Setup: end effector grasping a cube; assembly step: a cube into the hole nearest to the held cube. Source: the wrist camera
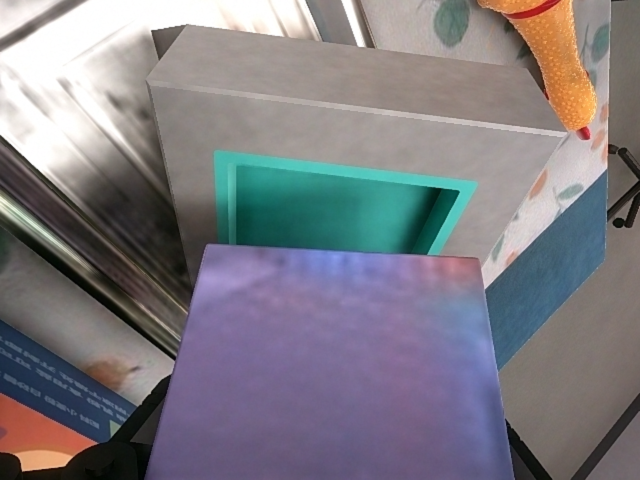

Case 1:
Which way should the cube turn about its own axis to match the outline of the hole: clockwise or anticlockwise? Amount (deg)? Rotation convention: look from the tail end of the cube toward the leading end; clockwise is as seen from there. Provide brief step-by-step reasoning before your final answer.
Across its leading end, its midline runs from (220, 296) to (444, 309)
Matched to the hole, that would run from (219, 291) to (441, 313)
So it's rolled about 5° anticlockwise
So: 5° clockwise
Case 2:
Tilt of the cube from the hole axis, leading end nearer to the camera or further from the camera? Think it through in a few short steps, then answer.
If it were straight, the cube would be seen about 56° from end-on
It's seen about 67° from end-on
Its tail end leans 67 - 56 = 11° further from the camera, so its leading end points nearer to the camera
So: Nearer
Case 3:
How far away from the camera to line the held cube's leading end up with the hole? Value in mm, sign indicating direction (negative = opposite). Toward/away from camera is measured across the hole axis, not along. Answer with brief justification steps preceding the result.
Leading end at (331, 302), hole at (325, 252)
Gap along the axis ≈ 21.3 mm
Pushed straight in, it lands at (333, 252)
Its miss has a component of 0.6 px nearer to the camera
Scale that way ≈ 1.83 px/mm
Offset = 0.6 / 1.83 = 0.3 mm
So: +0.3
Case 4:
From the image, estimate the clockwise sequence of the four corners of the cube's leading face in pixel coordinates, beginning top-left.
(191, 240), (480, 256), (421, 342), (239, 331)
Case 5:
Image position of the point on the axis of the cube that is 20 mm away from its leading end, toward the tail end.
(328, 365)
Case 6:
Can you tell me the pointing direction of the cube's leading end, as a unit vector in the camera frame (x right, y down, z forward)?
[0.06, -0.85, 0.52]
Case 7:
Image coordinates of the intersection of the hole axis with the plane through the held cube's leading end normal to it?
(322, 302)
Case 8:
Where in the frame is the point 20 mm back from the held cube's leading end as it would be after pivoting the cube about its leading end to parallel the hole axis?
(328, 360)
